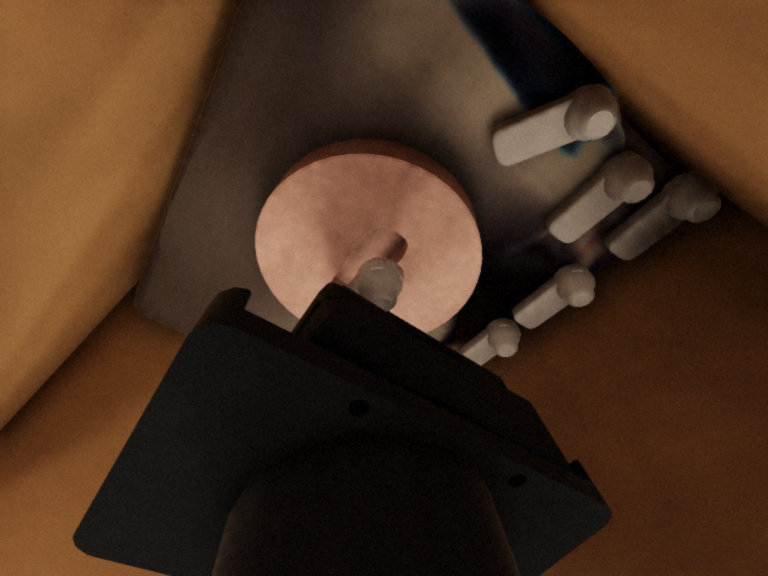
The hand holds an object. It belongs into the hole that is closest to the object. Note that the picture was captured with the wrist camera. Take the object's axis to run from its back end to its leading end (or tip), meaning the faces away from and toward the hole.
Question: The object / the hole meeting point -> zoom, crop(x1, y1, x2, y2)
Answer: crop(250, 190, 440, 380)
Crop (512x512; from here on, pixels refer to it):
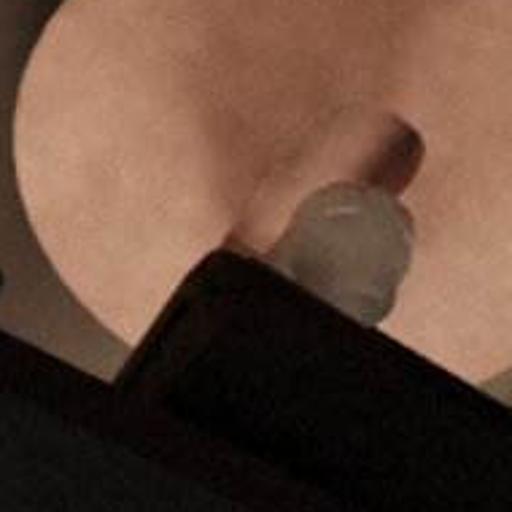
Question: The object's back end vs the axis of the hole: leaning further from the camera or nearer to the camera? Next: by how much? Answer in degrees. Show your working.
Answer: If it were straight, the object would be seen about 40° from end-on
It's seen about 47° from end-on
Its back end leans 47 - 40 = 7° further from the camera, so its leading end points nearer to the camera
Answer: Further, 7°
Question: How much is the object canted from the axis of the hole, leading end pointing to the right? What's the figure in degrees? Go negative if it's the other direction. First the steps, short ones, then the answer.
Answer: Leading end at (303, 272)
10 mm back along its center line: (302, 317)
If it were straight, that would be at (296, 312)
The difference has a component of 7.3 px to the right
At about 6.24 px/mm, that's 7.3 / 6.24 = 1.2 mm
Its back end leans asin(1.2 / 10) = 7° that way, so its leading end points to the left
Answer: -7
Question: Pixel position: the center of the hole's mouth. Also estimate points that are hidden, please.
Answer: (316, 205)
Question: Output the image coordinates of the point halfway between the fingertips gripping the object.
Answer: (279, 315)
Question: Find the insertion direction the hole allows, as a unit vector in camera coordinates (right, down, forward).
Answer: [0.07, -0.63, 0.78]
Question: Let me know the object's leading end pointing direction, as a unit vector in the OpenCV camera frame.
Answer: [-0.03, -0.72, 0.69]
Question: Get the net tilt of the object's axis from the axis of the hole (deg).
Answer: 9°
